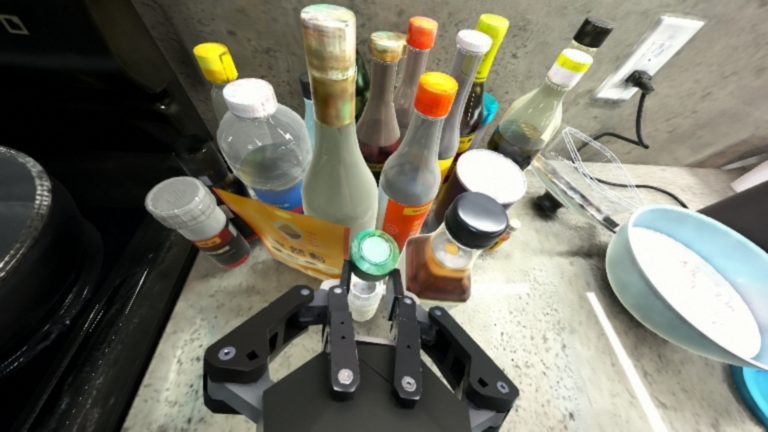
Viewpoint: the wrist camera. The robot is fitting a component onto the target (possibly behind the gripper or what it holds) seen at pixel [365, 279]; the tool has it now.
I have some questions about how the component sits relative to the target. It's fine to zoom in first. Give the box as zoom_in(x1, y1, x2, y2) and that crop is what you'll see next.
zoom_in(320, 210, 420, 310)
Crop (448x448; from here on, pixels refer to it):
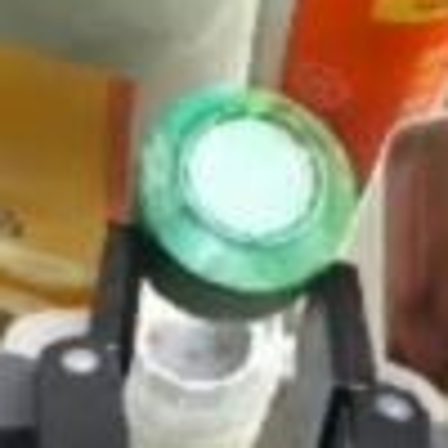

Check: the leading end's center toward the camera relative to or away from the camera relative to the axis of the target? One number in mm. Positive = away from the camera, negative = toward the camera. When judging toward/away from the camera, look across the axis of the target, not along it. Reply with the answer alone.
7

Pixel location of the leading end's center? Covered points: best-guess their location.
(227, 226)

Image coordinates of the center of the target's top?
(204, 309)

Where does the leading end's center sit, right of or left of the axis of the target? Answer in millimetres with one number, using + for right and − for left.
2

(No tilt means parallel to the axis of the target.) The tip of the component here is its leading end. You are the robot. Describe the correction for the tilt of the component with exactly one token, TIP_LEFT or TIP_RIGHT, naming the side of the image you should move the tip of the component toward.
TIP_RIGHT

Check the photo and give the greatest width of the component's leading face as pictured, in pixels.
203 px

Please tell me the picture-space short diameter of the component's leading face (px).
185 px

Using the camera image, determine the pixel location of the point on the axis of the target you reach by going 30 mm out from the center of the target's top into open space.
(211, 257)

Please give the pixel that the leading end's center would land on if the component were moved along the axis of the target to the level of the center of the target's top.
(218, 281)

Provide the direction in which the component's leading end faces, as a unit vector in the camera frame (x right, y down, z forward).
[-0.25, 0.57, 0.78]
